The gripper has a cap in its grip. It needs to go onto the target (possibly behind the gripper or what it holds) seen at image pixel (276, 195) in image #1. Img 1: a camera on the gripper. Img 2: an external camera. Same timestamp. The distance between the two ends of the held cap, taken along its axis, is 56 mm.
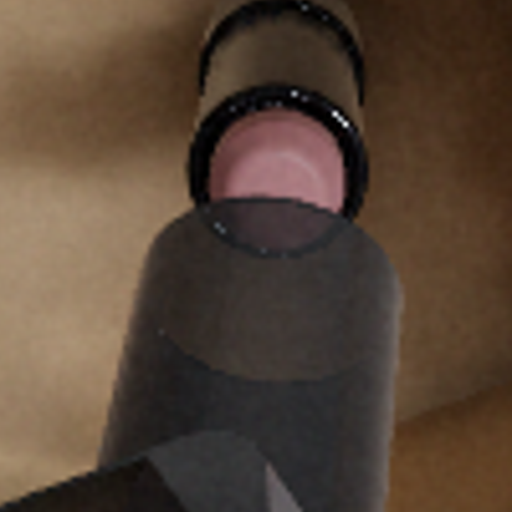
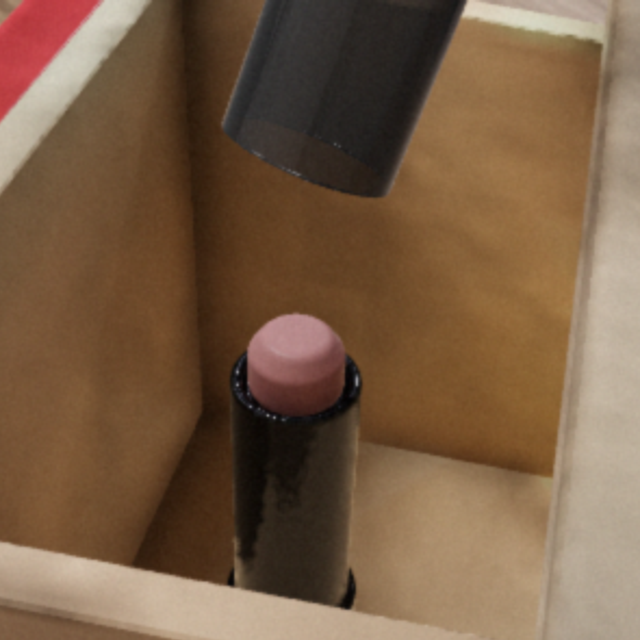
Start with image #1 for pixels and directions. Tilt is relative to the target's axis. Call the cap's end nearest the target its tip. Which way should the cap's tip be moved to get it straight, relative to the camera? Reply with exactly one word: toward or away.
away
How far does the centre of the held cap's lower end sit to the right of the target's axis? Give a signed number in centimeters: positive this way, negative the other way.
0.01
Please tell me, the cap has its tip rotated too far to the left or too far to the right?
Too far to the right.
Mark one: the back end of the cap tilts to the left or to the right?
left
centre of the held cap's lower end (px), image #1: [270, 294]
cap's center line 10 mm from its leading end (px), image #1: [254, 397]
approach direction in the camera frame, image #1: [0.00, -0.37, 0.93]
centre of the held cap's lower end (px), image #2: [307, 157]
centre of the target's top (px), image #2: [297, 334]
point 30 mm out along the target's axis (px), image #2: [306, 107]
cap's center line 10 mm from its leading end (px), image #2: [341, 66]
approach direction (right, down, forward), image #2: [-0.13, 0.71, 0.69]
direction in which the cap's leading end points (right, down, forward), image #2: [-0.40, 0.83, 0.38]
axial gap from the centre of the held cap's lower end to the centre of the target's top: 2.39 cm
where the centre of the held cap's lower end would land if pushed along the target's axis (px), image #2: [300, 331]
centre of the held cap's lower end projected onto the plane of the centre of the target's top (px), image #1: [276, 202]
